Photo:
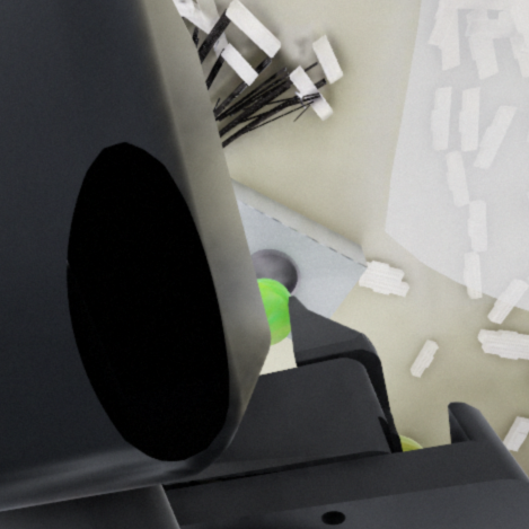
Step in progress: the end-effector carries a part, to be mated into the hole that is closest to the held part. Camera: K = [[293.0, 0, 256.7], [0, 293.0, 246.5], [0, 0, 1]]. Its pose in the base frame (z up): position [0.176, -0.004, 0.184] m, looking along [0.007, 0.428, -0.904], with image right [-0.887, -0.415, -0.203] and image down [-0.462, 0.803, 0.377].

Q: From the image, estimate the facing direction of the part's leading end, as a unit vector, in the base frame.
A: [0.05, 0.19, -0.98]
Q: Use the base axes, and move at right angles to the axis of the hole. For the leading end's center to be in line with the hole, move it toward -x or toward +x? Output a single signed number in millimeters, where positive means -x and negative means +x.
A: -2.9
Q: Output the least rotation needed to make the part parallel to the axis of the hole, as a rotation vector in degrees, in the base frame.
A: [-11, 3, 0]
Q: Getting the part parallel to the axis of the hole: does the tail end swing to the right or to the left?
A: Left
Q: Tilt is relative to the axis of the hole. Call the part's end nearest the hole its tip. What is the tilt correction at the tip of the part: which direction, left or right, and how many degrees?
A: Right, 4.9°
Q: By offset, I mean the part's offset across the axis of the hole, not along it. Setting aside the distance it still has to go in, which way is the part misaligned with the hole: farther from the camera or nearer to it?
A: Farther
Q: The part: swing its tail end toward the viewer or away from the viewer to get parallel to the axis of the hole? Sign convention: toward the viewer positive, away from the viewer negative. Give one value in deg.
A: -10.1
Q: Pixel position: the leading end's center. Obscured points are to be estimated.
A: [264, 303]
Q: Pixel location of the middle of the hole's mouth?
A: [270, 276]
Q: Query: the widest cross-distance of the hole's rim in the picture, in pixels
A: 53 px
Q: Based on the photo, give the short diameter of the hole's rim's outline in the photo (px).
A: 46 px
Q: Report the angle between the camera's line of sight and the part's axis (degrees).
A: 25.3 deg
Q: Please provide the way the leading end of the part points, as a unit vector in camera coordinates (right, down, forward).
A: [0.07, -0.24, 0.97]
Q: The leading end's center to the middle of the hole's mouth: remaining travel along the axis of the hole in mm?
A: 17.0 mm
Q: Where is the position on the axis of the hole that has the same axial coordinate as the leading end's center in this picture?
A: [265, 291]
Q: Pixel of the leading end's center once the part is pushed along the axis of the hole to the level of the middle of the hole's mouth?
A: [269, 287]
